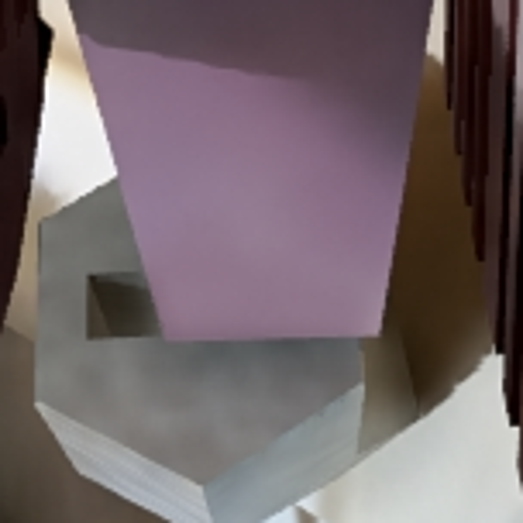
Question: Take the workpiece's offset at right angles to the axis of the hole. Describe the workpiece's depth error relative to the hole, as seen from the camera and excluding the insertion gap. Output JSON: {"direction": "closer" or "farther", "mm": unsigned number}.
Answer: {"direction": "closer", "mm": 3.0}
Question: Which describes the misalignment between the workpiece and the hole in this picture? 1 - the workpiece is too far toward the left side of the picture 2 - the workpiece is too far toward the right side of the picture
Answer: 2
